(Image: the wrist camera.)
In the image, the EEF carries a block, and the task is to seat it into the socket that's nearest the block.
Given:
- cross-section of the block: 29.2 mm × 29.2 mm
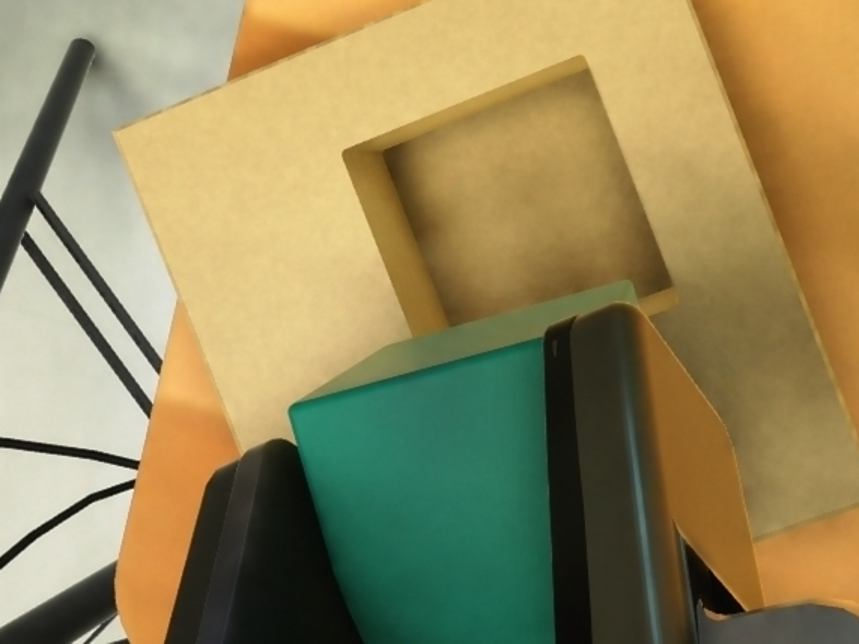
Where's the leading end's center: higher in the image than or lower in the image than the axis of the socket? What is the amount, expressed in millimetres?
23 mm lower

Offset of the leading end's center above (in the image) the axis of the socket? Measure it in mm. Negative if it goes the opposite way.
-23

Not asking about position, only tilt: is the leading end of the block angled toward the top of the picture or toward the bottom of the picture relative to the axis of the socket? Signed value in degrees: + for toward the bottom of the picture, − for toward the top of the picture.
1

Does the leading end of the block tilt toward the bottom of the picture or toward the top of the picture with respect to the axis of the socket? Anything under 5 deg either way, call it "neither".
neither

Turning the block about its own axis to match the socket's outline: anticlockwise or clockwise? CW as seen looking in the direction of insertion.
Anticlockwise

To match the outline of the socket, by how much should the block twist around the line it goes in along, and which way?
Anticlockwise, 5°.

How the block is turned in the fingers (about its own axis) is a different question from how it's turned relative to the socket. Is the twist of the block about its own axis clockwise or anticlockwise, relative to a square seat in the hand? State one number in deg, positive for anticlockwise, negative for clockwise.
-9

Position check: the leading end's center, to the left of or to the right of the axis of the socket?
Right

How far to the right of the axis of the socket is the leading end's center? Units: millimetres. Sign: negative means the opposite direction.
5

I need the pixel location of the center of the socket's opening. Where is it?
(508, 226)

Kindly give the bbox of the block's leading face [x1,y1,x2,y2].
[382, 277, 703, 592]

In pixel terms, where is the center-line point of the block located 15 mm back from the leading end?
(521, 479)

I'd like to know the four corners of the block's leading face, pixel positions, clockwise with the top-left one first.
(382, 345), (631, 277), (703, 531), (453, 592)

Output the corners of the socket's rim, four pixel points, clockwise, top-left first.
(339, 151), (583, 52), (681, 304), (435, 395)

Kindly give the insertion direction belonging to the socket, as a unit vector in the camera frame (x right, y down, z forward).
[0.09, -0.06, 0.99]

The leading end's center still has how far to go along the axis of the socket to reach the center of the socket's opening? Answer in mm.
Unclear from nearly end-on: probably 6 to 19 mm. A look from the side would help.

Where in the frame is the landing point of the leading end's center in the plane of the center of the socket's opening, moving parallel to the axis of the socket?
(549, 417)

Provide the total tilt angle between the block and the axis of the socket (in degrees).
1

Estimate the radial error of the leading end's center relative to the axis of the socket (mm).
23
